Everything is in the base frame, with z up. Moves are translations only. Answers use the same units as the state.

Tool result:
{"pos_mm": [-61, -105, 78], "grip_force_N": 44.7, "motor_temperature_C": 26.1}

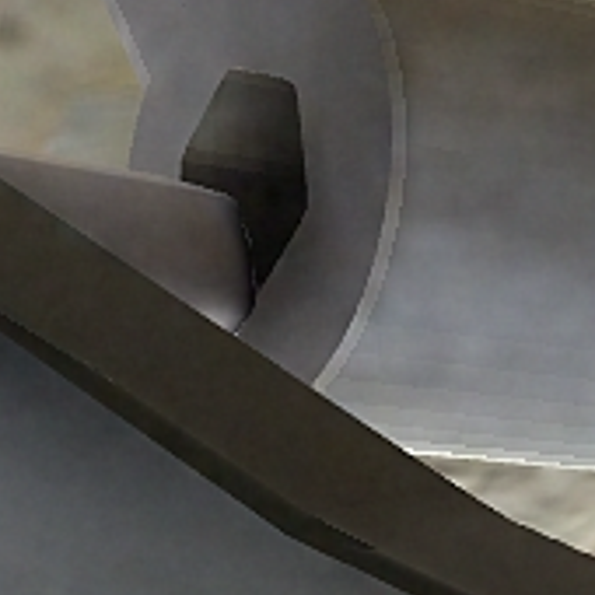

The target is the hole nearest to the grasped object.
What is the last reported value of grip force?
44.7 N
